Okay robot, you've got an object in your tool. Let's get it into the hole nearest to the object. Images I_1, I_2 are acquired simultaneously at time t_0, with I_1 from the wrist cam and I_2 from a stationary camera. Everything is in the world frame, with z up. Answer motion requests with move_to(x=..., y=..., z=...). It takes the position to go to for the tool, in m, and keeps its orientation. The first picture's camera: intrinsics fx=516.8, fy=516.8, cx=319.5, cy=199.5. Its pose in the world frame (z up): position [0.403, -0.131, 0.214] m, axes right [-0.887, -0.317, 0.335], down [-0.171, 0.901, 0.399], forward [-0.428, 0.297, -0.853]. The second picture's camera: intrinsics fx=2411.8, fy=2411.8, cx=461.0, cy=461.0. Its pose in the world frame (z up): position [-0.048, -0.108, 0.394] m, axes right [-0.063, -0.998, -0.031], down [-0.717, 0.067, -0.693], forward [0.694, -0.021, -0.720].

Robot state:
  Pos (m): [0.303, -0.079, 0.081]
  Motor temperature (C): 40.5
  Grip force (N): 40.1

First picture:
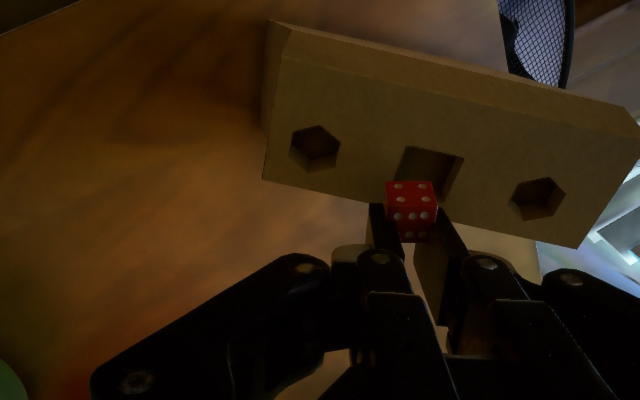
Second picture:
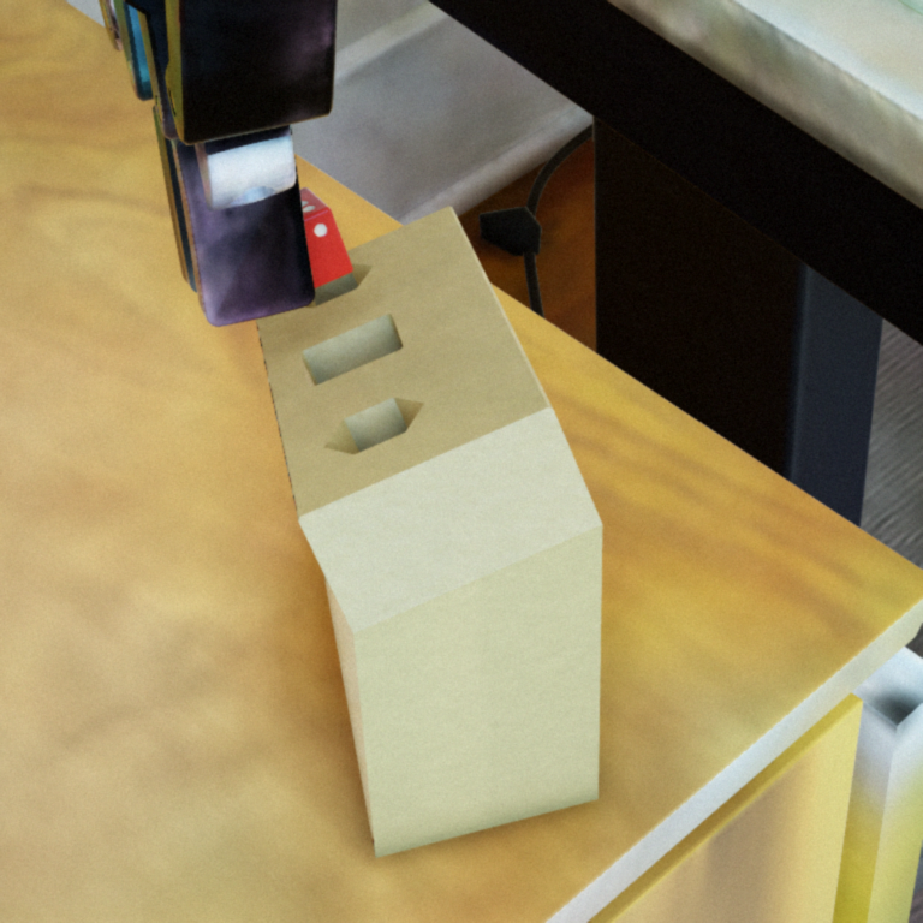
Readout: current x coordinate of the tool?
0.303 m
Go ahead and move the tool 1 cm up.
move_to(x=0.303, y=-0.079, z=0.091)
